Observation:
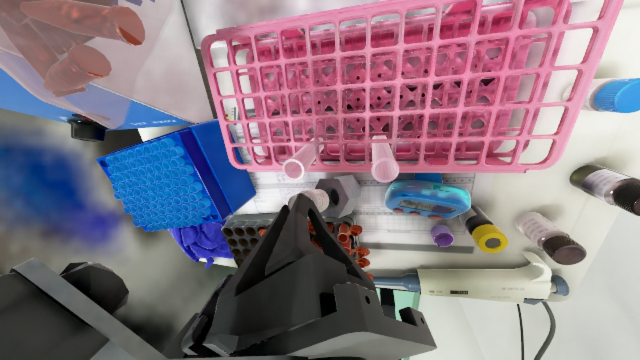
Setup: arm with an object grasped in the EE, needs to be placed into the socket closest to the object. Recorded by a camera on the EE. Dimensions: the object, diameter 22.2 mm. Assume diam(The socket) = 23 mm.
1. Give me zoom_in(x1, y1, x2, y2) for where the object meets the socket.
zoom_in(280, 140, 380, 240)
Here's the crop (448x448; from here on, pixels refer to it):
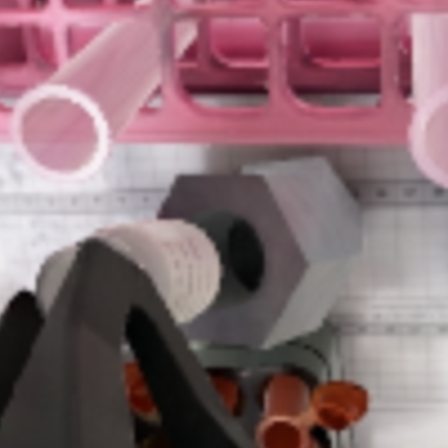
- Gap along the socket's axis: 0.0123 m
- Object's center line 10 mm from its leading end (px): (155, 273)
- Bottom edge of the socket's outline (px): (228, 309)
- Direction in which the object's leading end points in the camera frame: [0.45, 0.00, 0.89]

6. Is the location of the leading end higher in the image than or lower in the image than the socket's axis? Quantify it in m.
0.0005 m lower

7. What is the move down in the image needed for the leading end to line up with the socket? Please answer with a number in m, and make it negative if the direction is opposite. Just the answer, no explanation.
-0.0005
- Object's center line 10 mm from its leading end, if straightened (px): (152, 274)
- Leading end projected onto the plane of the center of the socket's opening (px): (205, 264)

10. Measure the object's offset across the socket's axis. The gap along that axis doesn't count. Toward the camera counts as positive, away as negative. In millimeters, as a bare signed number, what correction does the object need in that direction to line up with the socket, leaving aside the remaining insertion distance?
3.8

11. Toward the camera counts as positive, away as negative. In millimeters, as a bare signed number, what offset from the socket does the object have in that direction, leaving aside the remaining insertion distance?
-3.8
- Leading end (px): (177, 269)
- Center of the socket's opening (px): (219, 259)
